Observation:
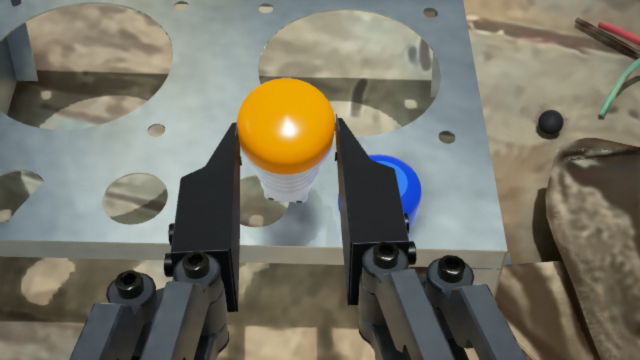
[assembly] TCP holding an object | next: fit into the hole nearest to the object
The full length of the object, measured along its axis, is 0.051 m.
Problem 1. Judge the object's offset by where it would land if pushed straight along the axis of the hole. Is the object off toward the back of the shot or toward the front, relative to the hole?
Toward the back
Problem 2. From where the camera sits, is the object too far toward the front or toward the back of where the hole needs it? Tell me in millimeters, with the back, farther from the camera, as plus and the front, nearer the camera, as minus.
+3 mm
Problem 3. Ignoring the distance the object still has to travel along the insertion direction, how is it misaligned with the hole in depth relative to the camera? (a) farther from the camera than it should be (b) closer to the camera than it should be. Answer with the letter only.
a
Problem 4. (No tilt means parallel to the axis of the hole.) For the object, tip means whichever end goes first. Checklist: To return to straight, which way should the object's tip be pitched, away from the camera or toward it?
The tip should be pitched 14° toward the camera.
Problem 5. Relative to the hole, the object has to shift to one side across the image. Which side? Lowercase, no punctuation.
left
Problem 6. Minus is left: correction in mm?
-10 mm
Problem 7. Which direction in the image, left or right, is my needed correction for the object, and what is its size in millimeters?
Left, 10 mm
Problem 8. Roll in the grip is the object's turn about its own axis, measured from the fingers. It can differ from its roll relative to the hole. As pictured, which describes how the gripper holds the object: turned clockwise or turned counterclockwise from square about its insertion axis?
It's held turned clockwise from square.
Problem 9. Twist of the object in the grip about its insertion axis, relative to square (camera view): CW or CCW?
CW
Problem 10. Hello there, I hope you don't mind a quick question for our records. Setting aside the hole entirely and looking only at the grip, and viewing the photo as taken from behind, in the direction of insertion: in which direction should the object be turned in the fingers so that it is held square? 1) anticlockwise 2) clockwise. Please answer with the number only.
1
